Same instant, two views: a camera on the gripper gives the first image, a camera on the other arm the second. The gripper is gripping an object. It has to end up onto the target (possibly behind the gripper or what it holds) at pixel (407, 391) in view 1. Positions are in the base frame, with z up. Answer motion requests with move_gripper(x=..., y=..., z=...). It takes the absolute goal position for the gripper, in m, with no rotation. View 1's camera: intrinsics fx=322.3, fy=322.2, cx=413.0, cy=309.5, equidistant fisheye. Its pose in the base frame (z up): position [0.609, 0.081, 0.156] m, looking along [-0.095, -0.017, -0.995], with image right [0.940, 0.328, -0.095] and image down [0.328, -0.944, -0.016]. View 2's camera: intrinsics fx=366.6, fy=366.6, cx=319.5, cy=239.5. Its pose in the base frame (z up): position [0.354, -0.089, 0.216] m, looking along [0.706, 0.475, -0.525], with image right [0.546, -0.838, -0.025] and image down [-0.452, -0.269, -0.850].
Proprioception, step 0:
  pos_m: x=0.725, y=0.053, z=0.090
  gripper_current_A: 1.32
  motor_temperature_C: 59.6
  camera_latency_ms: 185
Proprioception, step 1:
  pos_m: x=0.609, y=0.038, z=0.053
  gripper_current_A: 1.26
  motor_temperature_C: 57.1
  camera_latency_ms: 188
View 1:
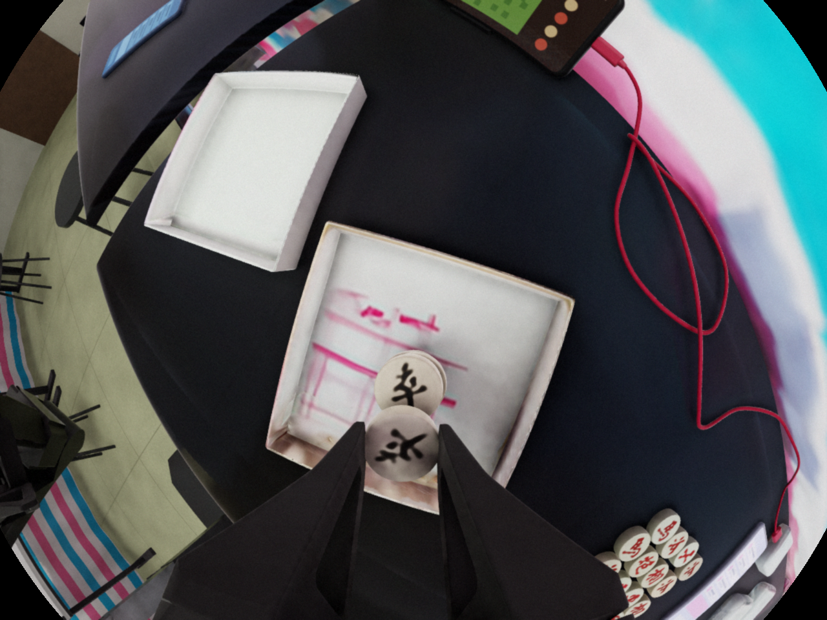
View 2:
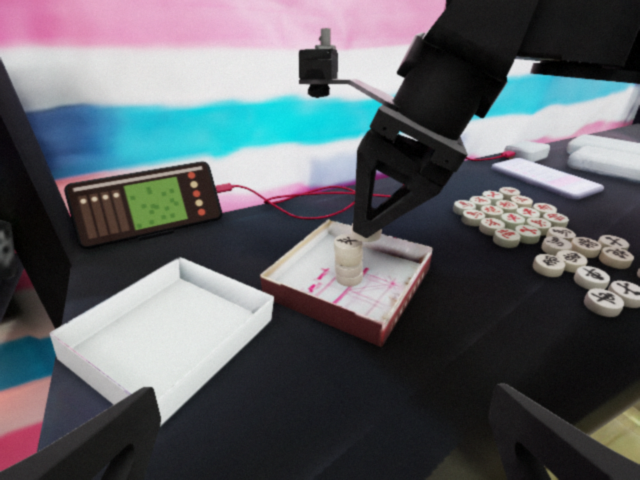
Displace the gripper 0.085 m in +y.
move_gripper(x=0.609, y=0.123, z=0.053)
